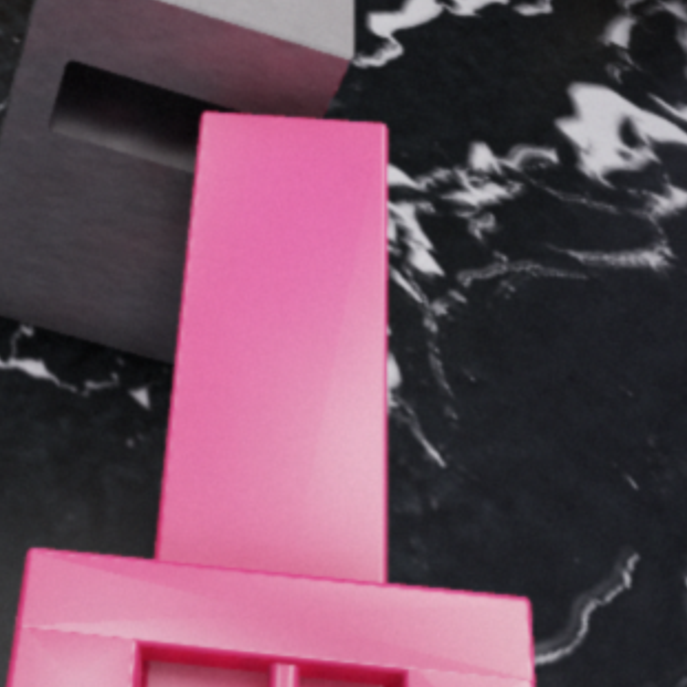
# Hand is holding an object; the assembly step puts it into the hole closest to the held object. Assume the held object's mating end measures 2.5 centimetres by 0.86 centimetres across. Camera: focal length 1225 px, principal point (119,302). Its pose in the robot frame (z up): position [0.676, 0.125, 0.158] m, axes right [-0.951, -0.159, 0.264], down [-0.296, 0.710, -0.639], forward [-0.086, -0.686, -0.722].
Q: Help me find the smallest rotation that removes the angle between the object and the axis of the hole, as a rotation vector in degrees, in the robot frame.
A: [11, 0, -4]
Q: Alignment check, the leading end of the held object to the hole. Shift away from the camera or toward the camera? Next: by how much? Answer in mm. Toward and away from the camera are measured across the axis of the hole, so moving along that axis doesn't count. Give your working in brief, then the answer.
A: Leading end at (291,135), hole at (156,125)
Gap along the axis ≈ 4.0 mm
Pushed straight in, it lands at (292,117)
Its miss has a component of 22.0 px toward the camera
Scale that way ≈ 5.66 px/mm
Offset = 22.0 / 5.66 = 3.9 mm
Final answer: 3.9 mm away
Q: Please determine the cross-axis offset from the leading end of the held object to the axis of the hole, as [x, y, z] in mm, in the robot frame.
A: [17.5, 0.5, -8.2]
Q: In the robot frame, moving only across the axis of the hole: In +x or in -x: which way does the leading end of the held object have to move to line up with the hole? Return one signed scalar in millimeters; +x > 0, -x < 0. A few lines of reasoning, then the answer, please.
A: Move right ≈ -18.9 mm, along [-0.97, -0.03, 0.24]
Move away from the camera ≈ 3.9 mm, along [-0.24, -0.01, -0.97]
x: -18.9 × -0.97 + 3.9 × -0.24 = 17.4 mm
Final answer: 17.4
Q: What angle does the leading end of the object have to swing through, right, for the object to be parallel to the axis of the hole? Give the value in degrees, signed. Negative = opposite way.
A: 1
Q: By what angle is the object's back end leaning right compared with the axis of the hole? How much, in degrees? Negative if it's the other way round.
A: 1
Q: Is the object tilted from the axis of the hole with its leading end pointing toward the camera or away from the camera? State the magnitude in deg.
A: 12° toward
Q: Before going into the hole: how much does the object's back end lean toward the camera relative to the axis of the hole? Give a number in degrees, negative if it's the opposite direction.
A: -12
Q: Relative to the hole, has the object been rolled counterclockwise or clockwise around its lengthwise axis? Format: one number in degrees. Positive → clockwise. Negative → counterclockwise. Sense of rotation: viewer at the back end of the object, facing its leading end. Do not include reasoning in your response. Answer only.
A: -16
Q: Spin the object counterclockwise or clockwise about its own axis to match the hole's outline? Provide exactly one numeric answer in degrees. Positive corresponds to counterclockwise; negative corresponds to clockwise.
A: -16
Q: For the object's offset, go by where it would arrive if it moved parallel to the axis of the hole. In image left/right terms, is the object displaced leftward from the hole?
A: No
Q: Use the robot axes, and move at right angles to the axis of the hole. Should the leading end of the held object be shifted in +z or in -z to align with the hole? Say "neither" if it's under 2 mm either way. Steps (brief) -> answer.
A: Move right ≈ -18.9 mm, along [-0.97, -0.03, 0.24]
Move away from the camera ≈ 3.9 mm, along [-0.24, -0.01, -0.97]
z: -18.9 × 0.24 + 3.9 × -0.97 = -8.3 mm
Final answer: -z
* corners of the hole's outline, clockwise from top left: (67,58), (270,120), (239,187), (46,129)
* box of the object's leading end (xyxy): [199, 108, 388, 161]
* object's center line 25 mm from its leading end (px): (283,287)
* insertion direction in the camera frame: [0.13, -0.72, 0.68]
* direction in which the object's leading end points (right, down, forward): [0.12, -0.84, 0.52]
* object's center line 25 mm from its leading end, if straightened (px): (284,261)
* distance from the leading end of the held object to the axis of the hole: 19.3 mm
